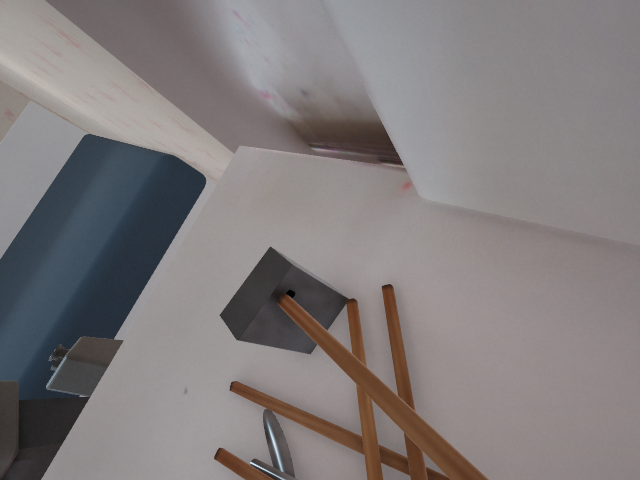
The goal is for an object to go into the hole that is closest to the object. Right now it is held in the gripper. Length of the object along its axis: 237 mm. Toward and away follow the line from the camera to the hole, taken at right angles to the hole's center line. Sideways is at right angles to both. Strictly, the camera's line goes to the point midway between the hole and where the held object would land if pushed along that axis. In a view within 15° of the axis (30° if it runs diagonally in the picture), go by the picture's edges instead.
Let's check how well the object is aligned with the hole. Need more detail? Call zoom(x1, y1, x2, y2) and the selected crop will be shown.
zoom(230, 250, 330, 350)
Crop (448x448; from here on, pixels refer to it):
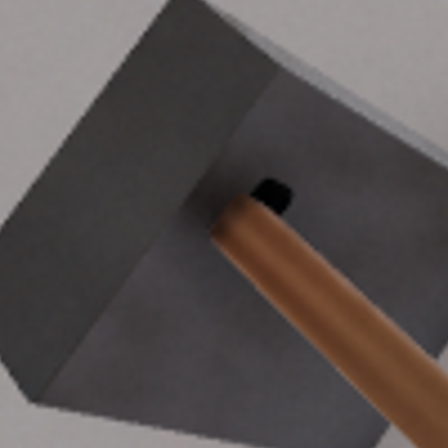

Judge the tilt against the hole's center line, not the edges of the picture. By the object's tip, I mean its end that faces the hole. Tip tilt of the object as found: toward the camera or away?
As found, the tip is tilted 4° away from the camera.

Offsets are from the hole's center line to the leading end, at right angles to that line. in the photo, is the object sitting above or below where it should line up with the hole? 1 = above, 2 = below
2

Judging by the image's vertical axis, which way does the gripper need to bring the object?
Up

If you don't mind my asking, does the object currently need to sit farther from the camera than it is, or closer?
farther

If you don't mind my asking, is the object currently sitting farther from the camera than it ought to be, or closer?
closer

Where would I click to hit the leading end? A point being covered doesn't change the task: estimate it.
(236, 220)

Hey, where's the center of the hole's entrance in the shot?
(263, 208)

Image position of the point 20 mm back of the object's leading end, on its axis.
(325, 305)

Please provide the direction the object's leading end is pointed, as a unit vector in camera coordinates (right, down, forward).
[-0.63, -0.37, 0.69]

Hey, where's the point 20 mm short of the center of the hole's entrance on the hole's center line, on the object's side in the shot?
(354, 296)

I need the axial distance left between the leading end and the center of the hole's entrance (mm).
1.2

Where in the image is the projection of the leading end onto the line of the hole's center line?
(268, 213)

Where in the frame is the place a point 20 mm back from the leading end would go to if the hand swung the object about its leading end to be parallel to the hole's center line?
(328, 312)
